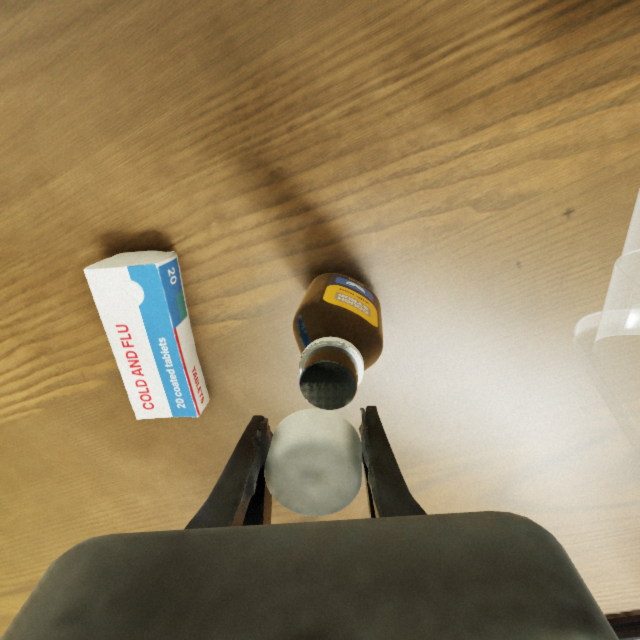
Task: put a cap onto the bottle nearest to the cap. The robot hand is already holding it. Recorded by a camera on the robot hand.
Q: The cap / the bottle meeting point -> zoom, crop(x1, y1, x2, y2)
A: crop(200, 320, 390, 510)
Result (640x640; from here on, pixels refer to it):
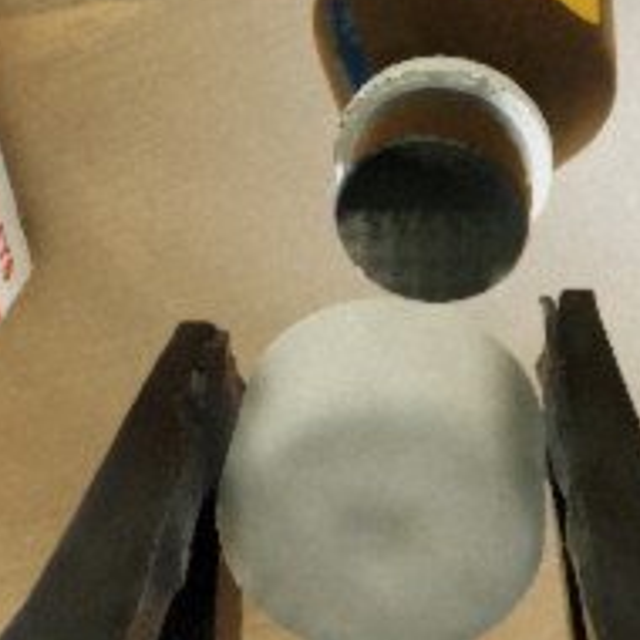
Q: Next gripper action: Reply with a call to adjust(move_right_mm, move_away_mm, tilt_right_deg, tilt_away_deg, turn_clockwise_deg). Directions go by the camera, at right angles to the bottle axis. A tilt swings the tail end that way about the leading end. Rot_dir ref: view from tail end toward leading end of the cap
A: adjust(-0.2, -0.2, -2, 5, 0)
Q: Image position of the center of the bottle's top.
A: (430, 224)
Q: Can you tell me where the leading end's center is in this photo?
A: (391, 430)
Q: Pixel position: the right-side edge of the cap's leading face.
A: (540, 457)
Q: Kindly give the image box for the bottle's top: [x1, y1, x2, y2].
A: [332, 136, 530, 307]
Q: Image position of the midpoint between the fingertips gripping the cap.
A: (384, 334)
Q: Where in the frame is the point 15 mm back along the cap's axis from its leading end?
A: (378, 533)
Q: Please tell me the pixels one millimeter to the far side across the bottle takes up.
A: 6.7
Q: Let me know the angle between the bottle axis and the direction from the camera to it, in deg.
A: 33°
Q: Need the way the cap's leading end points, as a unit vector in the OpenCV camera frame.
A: [0.07, -0.31, 0.95]
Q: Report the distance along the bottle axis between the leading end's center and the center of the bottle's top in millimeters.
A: 37.6 mm
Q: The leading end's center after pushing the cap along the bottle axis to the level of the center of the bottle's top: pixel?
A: (431, 226)
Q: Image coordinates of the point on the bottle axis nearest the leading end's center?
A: (390, 427)
